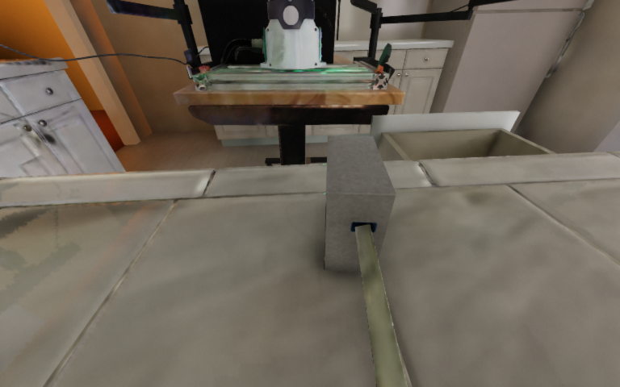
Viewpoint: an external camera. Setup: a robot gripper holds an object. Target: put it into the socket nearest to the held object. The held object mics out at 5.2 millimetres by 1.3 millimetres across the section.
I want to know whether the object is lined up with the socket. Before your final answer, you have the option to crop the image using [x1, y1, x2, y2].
[300, 170, 430, 300]
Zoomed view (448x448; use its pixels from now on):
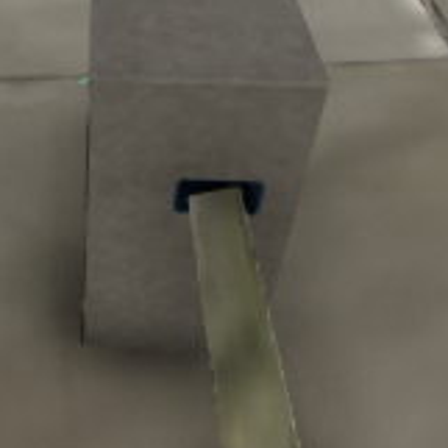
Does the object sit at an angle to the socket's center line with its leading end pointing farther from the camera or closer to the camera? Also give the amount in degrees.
farther, 6 deg
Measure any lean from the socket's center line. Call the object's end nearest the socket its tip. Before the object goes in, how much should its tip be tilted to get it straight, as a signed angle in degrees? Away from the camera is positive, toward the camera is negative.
-6°
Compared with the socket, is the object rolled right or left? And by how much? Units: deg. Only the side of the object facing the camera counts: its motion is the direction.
left, 18 deg
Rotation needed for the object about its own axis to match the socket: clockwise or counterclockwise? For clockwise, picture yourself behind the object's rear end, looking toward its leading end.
clockwise
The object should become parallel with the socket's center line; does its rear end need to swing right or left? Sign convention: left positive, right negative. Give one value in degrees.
1
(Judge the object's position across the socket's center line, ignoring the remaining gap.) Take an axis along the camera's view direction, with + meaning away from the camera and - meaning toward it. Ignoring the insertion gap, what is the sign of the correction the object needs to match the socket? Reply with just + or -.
+
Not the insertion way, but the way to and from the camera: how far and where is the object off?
3.7 mm too close to the camera
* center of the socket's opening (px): [218, 197]
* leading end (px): [214, 196]
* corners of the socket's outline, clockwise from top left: [178, 179], [263, 182], [256, 214], [174, 211]
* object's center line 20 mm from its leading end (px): [244, 362]
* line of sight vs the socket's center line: 46 deg
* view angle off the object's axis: 40 deg
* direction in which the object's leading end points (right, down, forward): [0.09, -0.51, 0.85]
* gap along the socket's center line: 3.3 mm
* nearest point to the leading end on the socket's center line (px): [222, 220]
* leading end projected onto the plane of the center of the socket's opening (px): [210, 173]
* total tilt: 6 deg
